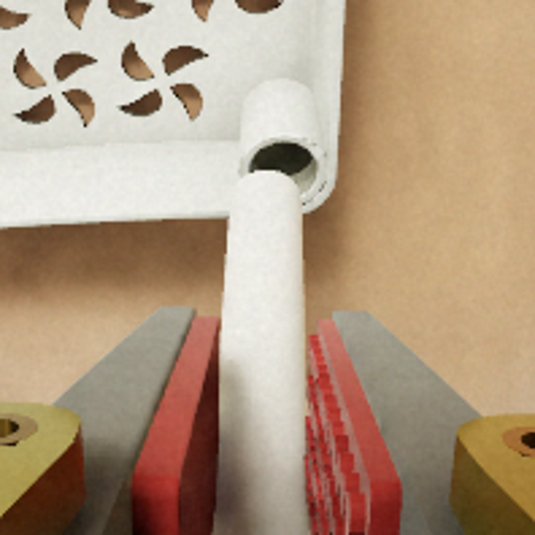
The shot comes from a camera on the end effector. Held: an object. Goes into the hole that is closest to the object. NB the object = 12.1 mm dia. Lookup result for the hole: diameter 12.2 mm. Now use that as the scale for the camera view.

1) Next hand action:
Tilt the object's tail end 3 degrees to the near side, pivoting on its leading end. Shift the object 3 mm right. Then push it straight in.
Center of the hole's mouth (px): (283, 172)
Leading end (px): (266, 198)
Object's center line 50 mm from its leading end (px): (261, 414)
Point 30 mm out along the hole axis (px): (288, 269)
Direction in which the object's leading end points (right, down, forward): [0.00, -0.81, 0.59]
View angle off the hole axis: 30 degrees
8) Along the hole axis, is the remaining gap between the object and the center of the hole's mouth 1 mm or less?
No
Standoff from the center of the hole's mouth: 9 mm
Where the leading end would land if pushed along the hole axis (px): (265, 173)
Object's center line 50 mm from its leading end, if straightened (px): (269, 401)
